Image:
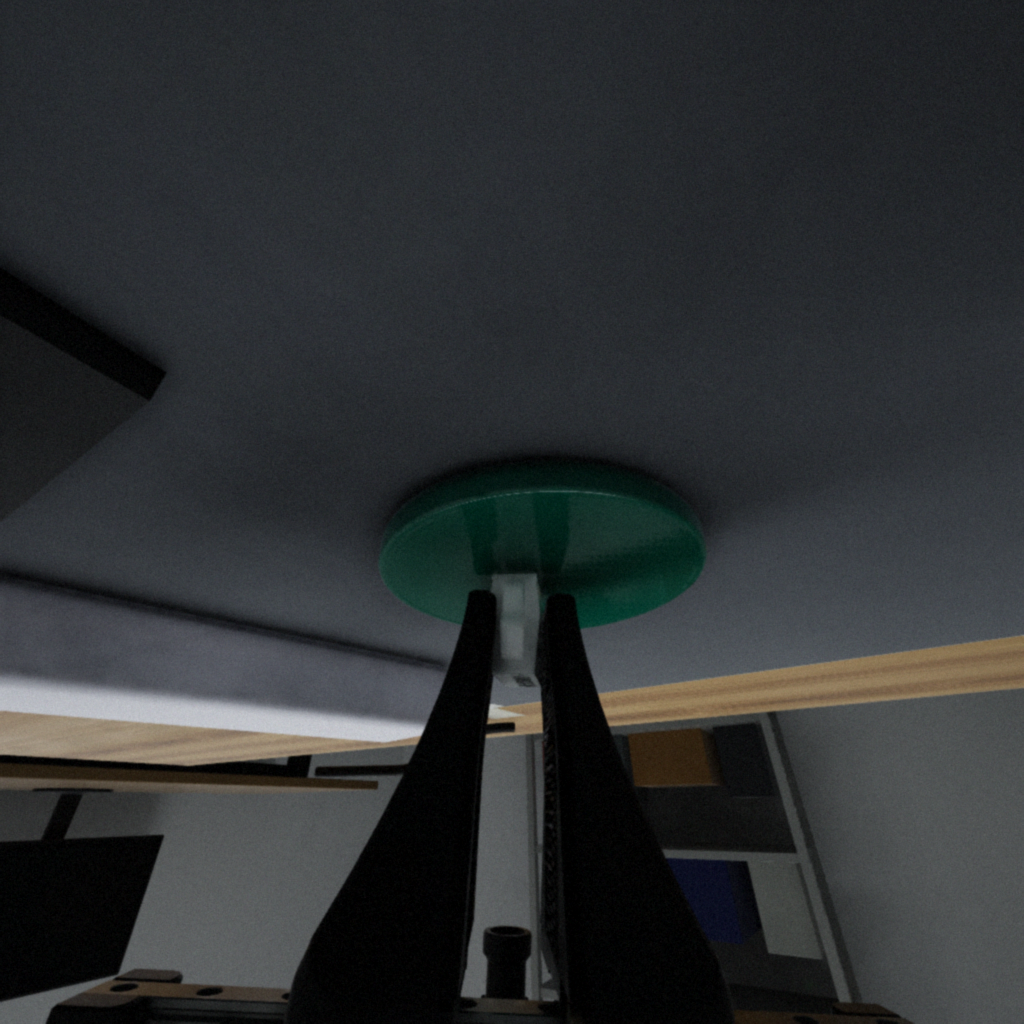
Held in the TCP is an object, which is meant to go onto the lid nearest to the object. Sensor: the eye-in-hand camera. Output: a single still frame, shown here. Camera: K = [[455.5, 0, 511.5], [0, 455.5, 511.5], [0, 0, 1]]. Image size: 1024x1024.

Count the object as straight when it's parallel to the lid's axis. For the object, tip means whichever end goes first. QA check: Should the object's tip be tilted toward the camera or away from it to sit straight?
The tip should be tilted 5° away from the camera.
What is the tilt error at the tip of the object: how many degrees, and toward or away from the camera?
5° toward the camera
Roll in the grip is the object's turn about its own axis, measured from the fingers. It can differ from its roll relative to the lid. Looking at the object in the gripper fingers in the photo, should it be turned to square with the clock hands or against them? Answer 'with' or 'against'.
with
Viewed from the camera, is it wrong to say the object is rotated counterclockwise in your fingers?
No
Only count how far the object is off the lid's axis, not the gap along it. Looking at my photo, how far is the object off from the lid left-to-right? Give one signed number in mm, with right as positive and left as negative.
-6 mm
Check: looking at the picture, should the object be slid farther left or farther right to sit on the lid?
Farther right
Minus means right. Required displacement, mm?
-6 mm
